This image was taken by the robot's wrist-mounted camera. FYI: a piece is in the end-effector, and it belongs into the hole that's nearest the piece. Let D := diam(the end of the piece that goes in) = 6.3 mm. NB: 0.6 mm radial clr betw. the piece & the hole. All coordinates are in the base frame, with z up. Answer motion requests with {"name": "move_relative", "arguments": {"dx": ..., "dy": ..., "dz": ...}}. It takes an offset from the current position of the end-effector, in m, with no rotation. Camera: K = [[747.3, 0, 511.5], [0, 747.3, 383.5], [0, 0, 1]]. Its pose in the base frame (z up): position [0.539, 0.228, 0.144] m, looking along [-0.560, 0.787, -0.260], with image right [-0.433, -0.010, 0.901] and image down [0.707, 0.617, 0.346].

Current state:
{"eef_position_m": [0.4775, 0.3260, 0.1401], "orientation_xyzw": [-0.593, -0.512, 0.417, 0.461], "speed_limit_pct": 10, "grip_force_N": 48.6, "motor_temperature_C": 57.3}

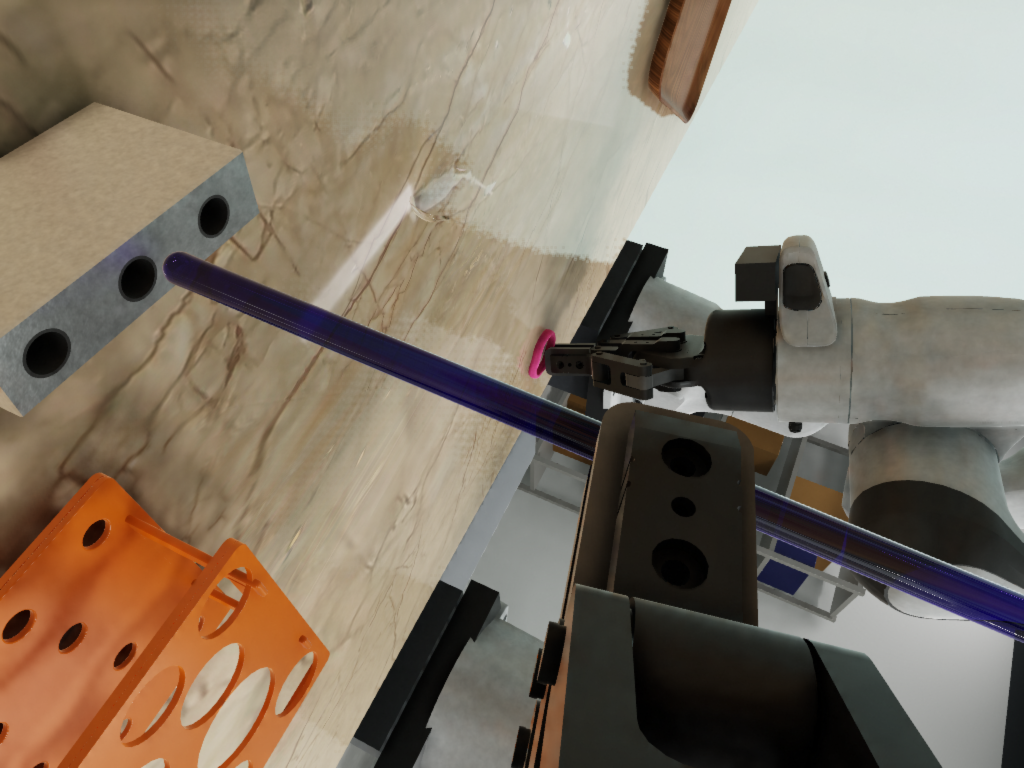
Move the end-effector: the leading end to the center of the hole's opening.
{"name": "move_relative", "arguments": {"dx": 0.0055, "dy": 0.0002, "dz": -0.0023}}
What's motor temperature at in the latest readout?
57.3 C
